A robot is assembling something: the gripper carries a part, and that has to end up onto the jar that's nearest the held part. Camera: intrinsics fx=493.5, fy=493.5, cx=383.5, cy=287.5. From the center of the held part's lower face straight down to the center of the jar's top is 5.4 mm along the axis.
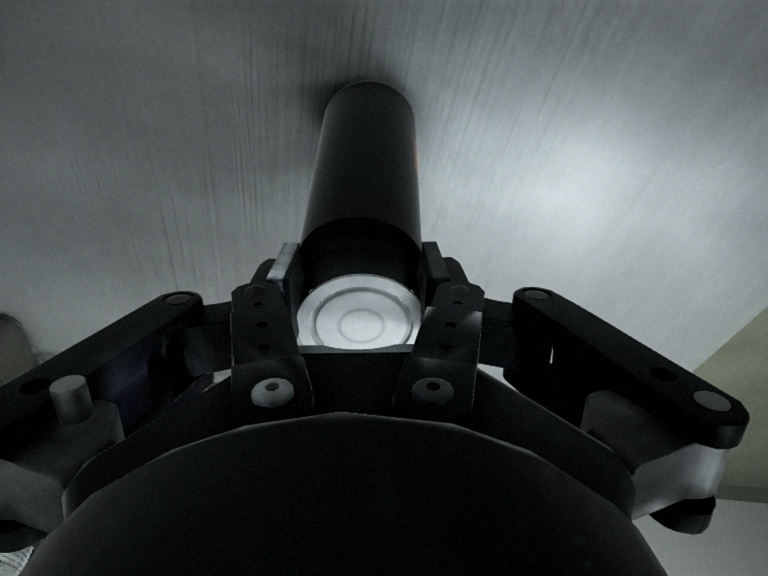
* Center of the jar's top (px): [360, 266]
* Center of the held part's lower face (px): [361, 299]
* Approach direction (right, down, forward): [0.02, -0.74, 0.67]
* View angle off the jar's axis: 45°
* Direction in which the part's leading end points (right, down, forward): [-0.04, -0.64, 0.77]
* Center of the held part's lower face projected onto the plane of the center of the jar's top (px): [362, 287]
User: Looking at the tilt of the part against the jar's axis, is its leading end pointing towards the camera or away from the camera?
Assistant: Away
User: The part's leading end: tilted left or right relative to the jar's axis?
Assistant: Left
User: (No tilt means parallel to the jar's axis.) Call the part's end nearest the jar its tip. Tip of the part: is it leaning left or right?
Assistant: Left.
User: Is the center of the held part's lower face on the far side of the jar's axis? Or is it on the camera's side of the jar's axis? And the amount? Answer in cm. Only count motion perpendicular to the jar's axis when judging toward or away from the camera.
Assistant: 1.02 cm to the far side
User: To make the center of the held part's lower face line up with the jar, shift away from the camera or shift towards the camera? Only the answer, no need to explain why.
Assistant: Towards
